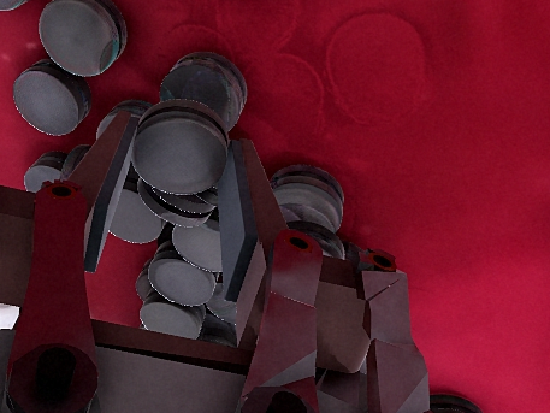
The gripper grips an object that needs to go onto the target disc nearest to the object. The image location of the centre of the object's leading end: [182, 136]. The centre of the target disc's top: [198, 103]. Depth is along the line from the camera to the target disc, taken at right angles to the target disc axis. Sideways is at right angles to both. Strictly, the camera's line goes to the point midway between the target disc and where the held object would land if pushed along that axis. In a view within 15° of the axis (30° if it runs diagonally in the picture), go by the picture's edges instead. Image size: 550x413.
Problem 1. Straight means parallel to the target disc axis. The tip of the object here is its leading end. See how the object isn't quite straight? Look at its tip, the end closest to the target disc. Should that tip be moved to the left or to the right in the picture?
Right
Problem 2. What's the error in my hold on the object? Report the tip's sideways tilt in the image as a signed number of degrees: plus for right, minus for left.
-12°
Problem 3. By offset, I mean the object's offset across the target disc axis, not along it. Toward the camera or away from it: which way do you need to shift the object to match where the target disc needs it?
Toward
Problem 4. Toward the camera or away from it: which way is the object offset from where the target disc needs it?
Away
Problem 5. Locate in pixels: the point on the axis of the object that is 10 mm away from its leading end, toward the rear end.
[179, 154]
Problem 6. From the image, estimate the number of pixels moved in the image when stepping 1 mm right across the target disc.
2.6
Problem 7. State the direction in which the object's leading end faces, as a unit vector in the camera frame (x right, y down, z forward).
[0.10, -0.59, 0.80]
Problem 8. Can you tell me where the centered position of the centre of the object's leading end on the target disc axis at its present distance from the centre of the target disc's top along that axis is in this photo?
[182, 131]
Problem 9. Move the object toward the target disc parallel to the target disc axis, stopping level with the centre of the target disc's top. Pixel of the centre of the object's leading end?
[199, 108]
